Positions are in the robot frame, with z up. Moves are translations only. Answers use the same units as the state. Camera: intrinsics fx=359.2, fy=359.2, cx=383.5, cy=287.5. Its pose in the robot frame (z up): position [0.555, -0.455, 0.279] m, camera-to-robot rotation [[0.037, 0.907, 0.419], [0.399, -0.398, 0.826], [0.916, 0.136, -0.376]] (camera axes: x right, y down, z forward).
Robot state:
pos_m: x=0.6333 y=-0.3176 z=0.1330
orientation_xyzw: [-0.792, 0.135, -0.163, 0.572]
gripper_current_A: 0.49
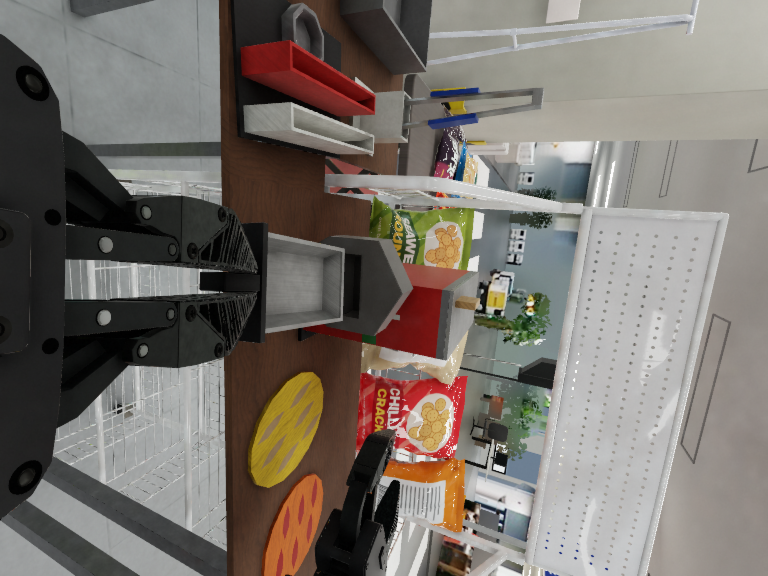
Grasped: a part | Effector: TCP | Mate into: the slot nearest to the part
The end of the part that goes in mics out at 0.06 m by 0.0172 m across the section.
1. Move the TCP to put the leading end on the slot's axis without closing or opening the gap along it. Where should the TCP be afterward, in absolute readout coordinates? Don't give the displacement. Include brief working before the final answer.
Now at x=0.6333 y=-0.3176 z=0.1330
Move by x=0.0098 y=-0.0024 z=-0.0081
x: 0.6333 + 0.0098 = 0.6431
y: -0.3176 - 0.0024 = -0.3200
z: 0.1330 - 0.0081 = 0.1249
Answer: x=0.6431 y=-0.3200 z=0.1249
